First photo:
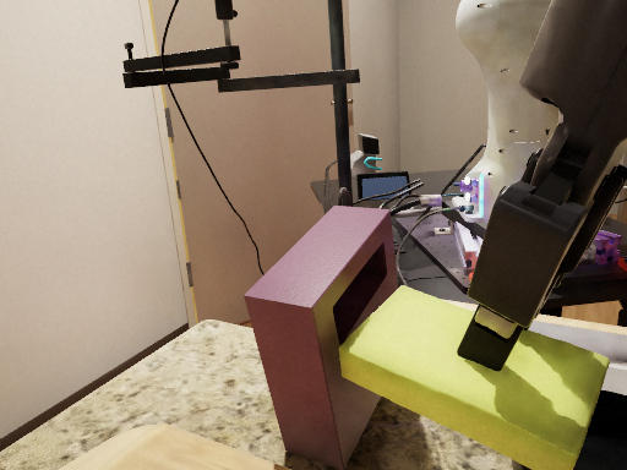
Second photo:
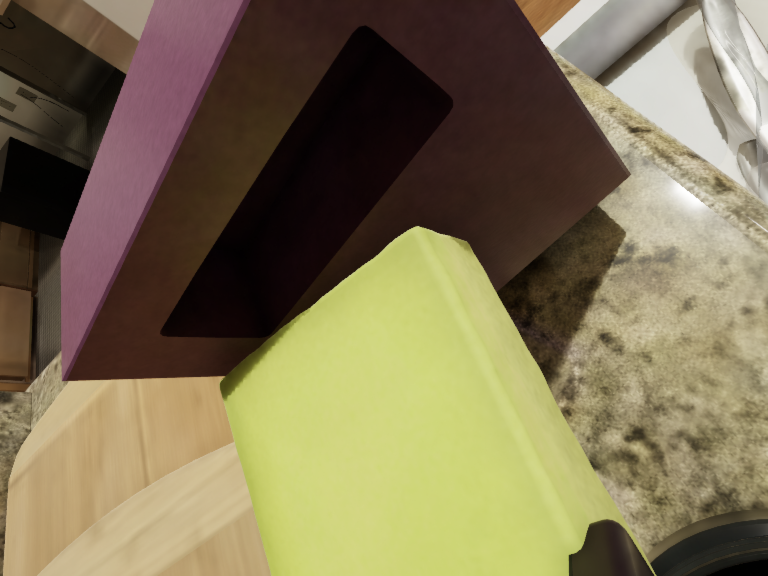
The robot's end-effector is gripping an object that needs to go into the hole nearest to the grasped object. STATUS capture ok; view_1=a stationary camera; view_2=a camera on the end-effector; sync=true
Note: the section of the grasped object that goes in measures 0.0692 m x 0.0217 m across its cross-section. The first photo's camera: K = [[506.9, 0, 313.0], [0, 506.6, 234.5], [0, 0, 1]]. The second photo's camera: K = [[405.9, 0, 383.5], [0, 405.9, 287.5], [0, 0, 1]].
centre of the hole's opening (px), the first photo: (362,289)
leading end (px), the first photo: (370,326)
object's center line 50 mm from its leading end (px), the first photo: (453,361)
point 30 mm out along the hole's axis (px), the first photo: (412,297)
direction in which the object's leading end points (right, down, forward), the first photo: [-0.80, -0.27, 0.54]
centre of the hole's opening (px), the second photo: (295,229)
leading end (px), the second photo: (328,313)
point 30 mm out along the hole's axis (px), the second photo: (350,352)
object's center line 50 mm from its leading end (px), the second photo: (417,543)
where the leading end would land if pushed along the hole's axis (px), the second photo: (316,284)
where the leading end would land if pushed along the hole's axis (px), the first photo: (356,324)

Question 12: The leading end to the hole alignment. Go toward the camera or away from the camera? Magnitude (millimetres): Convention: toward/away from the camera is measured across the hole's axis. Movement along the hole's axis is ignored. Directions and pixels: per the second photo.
toward, 20.5 mm

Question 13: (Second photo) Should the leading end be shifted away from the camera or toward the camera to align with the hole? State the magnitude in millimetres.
toward, 20.5 mm

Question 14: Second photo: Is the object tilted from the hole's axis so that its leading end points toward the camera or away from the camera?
toward

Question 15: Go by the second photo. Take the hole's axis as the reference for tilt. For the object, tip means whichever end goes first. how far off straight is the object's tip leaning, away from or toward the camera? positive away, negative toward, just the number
-11.1°

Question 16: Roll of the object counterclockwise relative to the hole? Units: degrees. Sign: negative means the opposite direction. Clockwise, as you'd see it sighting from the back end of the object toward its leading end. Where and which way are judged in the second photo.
-0.9

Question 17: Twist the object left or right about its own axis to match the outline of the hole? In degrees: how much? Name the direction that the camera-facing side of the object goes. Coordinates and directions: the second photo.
left, 0.9°
